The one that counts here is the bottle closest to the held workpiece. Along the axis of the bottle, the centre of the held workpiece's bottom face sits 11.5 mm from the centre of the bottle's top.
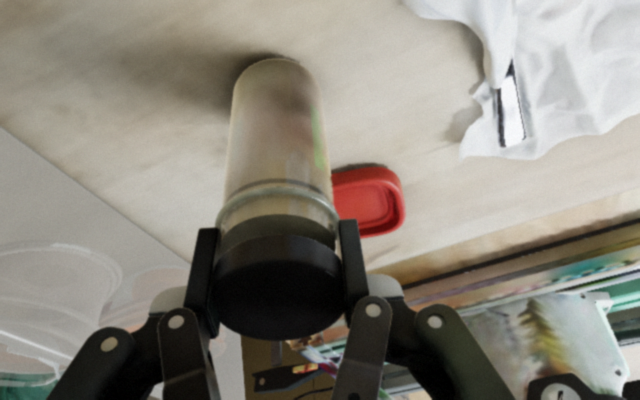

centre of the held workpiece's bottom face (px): [280, 279]

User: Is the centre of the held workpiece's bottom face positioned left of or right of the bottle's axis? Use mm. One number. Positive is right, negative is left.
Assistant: 0.4

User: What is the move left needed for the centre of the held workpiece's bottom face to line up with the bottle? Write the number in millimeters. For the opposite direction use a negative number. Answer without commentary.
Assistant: 0.4
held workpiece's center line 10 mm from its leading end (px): [279, 301]
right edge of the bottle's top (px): [336, 249]
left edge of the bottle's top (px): [220, 251]
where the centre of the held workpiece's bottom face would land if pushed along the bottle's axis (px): [279, 254]
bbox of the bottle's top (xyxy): [220, 214, 335, 279]
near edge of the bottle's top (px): [278, 213]

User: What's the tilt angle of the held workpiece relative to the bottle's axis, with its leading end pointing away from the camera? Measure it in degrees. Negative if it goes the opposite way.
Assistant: 8

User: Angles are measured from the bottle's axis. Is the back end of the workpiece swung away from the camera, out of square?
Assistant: No

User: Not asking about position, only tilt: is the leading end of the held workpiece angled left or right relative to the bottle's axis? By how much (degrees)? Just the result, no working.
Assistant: right, 1°
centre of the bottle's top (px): [278, 250]

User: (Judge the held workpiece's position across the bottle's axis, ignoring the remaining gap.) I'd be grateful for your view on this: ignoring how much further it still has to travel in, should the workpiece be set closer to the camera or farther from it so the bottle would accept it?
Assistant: closer
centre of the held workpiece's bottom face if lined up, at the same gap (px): [279, 275]
